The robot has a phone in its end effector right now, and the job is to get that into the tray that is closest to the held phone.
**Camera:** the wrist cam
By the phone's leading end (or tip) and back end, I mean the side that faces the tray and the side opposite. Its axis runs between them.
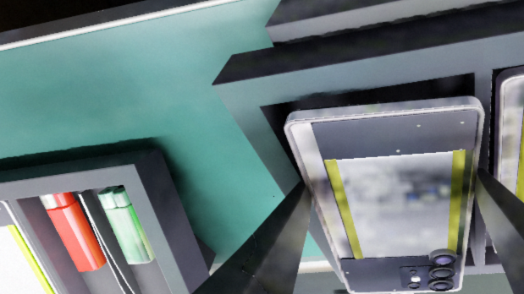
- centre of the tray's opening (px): [394, 207]
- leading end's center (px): [395, 219]
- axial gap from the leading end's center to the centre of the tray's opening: 10 mm
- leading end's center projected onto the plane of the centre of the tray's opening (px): [394, 203]
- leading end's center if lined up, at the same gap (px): [395, 222]
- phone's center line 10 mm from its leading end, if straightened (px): [396, 236]

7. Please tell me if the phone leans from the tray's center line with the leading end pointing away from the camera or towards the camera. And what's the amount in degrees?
1° away

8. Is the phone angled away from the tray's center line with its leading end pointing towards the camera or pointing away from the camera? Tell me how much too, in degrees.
1° away

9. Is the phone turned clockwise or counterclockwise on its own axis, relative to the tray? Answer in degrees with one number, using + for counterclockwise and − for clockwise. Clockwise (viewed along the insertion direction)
-5

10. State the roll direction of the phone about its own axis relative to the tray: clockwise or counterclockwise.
clockwise

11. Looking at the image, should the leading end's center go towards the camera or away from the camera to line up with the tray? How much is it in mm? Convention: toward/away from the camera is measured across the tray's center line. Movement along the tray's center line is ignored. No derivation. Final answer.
4 mm away

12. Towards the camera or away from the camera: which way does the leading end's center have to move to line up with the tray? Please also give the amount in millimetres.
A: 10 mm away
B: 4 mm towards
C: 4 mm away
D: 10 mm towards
C

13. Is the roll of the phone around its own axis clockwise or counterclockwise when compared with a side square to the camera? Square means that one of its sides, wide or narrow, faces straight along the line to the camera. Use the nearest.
counterclockwise
